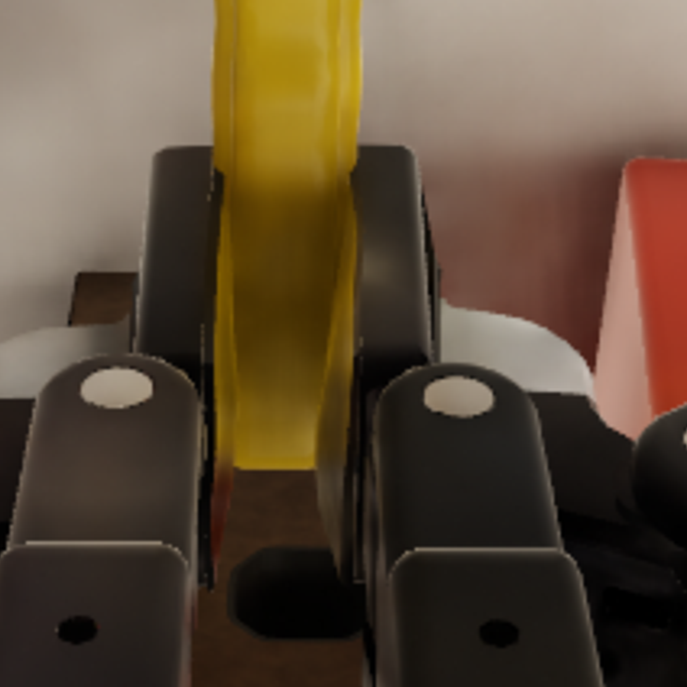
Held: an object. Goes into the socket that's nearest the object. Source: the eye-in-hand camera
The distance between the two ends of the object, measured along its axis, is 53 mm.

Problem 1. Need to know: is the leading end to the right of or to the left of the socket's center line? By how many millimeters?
left, 3.1 mm
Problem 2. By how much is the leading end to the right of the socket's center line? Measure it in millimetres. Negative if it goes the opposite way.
-3.1
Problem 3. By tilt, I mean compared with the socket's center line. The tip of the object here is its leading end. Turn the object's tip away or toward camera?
away
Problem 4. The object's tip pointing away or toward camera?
toward
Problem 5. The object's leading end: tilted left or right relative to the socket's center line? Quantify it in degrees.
right, 1°
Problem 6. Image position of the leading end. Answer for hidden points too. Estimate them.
(278, 447)
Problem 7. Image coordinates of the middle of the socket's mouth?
(306, 592)
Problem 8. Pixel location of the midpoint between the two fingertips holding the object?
(280, 244)
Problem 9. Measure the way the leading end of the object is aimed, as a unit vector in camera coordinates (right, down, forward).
[-0.03, 0.96, 0.28]
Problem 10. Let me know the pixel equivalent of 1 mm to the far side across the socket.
7.0
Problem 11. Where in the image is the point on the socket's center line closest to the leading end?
(312, 450)
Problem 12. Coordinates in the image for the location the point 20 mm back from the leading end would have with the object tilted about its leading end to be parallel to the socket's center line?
(284, 262)
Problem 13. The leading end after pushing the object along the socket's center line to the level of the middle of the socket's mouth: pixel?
(273, 590)
